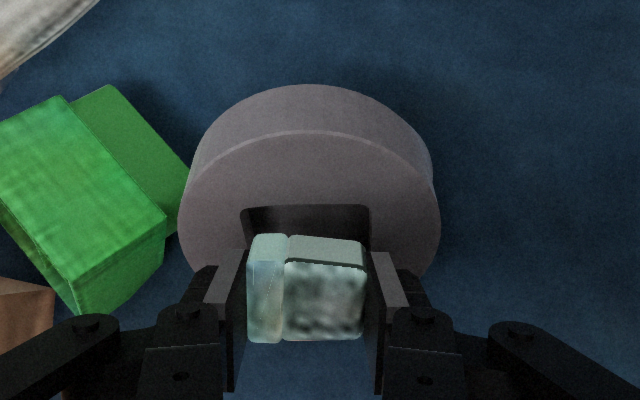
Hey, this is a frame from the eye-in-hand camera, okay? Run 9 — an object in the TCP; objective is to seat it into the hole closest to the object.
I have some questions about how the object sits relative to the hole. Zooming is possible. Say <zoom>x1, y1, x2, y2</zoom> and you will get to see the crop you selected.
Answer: <zoom>180, 140, 440, 400</zoom>
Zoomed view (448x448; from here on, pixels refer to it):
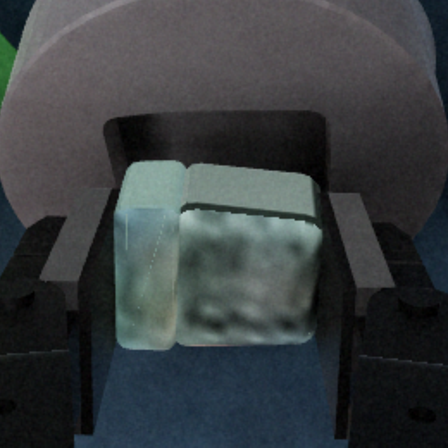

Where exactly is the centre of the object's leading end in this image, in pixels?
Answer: (220, 226)

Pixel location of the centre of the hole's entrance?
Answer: (223, 174)

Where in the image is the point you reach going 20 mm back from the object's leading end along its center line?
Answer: (219, 284)

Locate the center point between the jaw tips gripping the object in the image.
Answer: (218, 261)

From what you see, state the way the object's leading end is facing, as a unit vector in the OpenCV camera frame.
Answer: [-0.01, -0.32, 0.95]

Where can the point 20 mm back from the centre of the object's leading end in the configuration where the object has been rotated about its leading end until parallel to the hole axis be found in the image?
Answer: (218, 321)

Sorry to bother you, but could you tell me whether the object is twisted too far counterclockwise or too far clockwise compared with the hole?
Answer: Clockwise

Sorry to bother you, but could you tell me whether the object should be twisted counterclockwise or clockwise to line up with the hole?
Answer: Counterclockwise

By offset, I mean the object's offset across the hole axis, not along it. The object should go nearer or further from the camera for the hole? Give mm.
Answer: Nearer, 6 mm.

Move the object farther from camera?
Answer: No

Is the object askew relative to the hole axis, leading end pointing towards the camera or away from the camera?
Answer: Away

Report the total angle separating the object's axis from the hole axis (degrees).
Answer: 21.4°

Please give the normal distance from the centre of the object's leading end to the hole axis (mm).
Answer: 6 mm
